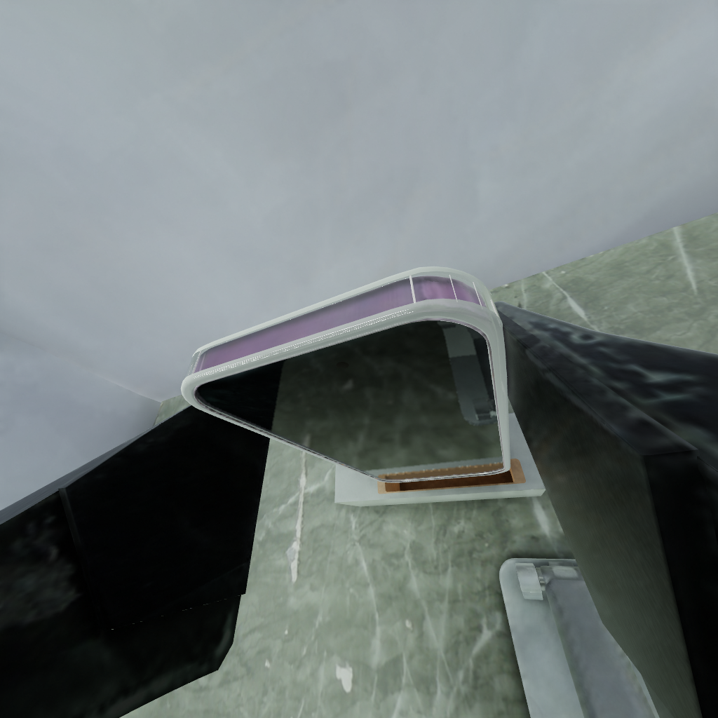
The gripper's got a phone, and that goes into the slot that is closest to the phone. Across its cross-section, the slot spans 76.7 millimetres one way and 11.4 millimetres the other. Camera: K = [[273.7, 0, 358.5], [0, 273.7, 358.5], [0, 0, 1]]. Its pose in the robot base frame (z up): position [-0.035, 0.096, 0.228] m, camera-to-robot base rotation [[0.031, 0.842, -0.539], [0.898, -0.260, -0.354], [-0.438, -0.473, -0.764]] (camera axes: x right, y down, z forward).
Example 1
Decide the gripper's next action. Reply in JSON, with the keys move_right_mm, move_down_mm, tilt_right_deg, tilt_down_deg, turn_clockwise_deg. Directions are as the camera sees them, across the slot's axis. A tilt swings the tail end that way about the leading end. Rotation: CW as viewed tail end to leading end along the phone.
{"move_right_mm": 0.3, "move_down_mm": 3.8, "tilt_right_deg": -1, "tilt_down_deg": 1, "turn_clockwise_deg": 0}
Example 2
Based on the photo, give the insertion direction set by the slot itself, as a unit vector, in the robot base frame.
[0.00, 0.00, -1.00]
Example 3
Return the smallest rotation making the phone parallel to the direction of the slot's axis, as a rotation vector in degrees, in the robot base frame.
[1, 1, 0]
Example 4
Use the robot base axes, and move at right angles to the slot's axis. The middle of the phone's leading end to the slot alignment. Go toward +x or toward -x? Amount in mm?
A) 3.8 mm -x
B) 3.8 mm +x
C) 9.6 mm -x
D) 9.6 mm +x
B
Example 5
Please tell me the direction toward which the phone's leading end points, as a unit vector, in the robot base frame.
[0.02, -0.01, -1.00]
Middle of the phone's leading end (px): [441, 470]
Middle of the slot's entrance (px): [443, 477]
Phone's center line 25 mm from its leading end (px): [431, 462]
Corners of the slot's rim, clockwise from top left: [384, 473], [508, 460], [515, 482], [385, 492]
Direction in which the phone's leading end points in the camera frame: [0.43, 0.49, 0.76]
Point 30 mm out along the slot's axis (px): [431, 469]
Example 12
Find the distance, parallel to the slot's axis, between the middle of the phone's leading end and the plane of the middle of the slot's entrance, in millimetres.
Can't tell exactly when looking along the axis: probably 0 to 16 mm. A side view would settle it.
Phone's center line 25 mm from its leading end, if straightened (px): [431, 463]
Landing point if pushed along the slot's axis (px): [441, 470]
